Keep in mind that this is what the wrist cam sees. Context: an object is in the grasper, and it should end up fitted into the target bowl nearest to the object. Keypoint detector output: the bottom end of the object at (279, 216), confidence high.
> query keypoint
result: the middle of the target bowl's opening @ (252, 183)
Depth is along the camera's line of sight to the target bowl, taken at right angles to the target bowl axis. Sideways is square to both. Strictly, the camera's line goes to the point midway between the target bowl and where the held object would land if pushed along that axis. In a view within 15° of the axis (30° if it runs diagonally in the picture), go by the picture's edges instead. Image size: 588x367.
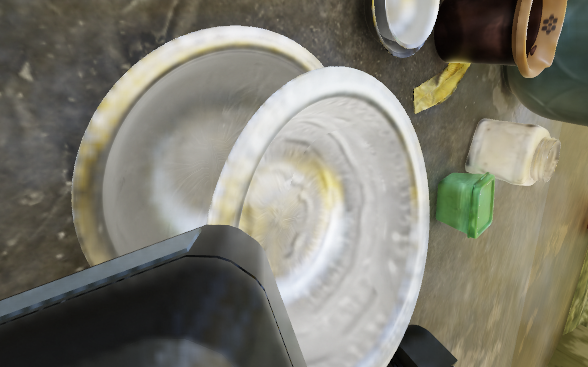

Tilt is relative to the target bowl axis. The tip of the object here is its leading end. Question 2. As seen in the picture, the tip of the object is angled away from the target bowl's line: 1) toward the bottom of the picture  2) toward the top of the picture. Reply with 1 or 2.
1

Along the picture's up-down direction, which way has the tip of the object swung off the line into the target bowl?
Downward

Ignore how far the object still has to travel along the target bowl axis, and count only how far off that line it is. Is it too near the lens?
No

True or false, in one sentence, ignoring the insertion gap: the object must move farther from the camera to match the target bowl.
False, it must not move farther from the camera.
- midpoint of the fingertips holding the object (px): (233, 293)
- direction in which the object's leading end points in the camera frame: [-0.65, 0.02, 0.76]
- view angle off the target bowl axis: 36 degrees
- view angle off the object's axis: 42 degrees
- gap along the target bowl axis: 32.9 mm
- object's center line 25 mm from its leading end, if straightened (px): (302, 232)
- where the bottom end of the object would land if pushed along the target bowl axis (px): (255, 199)
